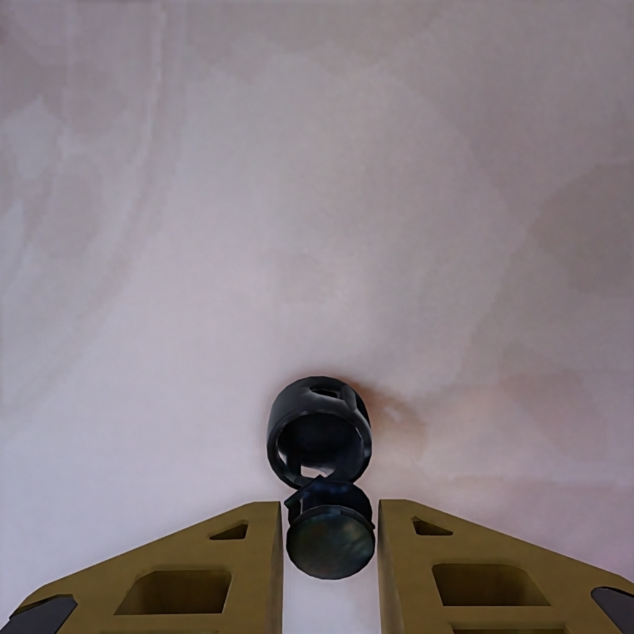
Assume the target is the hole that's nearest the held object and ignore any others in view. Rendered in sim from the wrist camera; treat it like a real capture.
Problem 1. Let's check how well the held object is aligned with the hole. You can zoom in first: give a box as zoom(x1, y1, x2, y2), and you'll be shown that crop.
zoom(180, 354, 460, 634)
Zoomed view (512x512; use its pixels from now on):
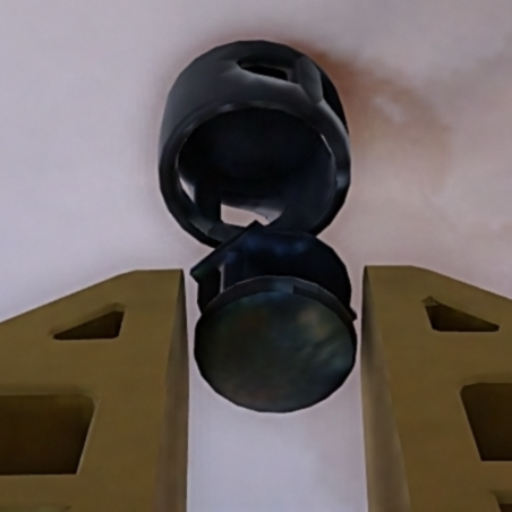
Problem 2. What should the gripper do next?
Shift the held object 1.2 mm left and 10.5 mm towards the camera. Then guide it straight in.
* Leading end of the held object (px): (274, 288)
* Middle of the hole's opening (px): (255, 179)
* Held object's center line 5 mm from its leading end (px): (274, 330)
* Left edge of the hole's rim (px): (174, 182)
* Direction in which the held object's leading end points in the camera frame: [0.00, -0.38, 0.93]
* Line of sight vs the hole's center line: 33 degrees
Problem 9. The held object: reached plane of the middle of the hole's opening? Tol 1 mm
Yes
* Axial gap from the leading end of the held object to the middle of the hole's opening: 0.8 mm
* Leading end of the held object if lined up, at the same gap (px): (255, 184)
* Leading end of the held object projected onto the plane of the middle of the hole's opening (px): (273, 282)
